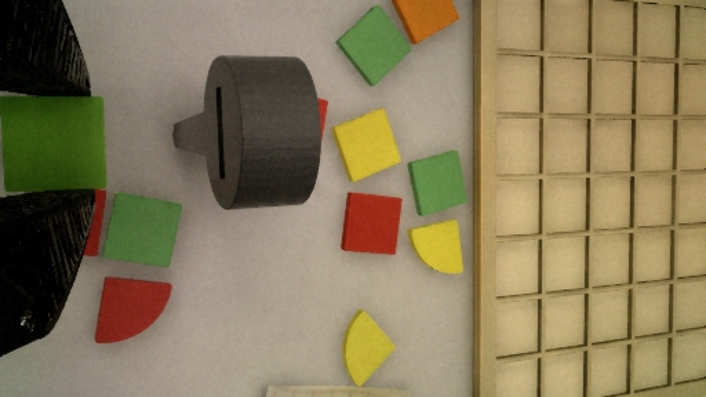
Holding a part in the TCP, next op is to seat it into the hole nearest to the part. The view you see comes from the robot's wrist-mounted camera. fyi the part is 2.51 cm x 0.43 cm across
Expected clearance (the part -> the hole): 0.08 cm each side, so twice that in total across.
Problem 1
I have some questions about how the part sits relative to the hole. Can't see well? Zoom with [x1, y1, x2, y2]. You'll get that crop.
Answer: [0, 10, 300, 310]
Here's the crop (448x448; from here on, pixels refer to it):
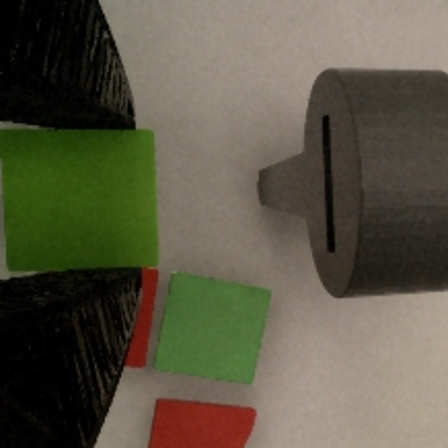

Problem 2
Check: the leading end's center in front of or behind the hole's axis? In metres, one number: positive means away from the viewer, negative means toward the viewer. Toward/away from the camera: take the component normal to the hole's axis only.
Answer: -0.0015

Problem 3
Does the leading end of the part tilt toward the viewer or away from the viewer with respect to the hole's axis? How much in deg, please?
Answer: toward, 7°

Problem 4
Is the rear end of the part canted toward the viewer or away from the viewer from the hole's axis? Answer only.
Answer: away
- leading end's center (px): [156, 198]
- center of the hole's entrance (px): [328, 184]
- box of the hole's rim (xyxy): [321, 115, 335, 253]
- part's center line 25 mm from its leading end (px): [7, 200]
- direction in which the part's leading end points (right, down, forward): [0.95, -0.04, 0.29]
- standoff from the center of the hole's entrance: 0.0324 m
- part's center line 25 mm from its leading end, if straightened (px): [5, 203]
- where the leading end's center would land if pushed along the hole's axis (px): [330, 193]
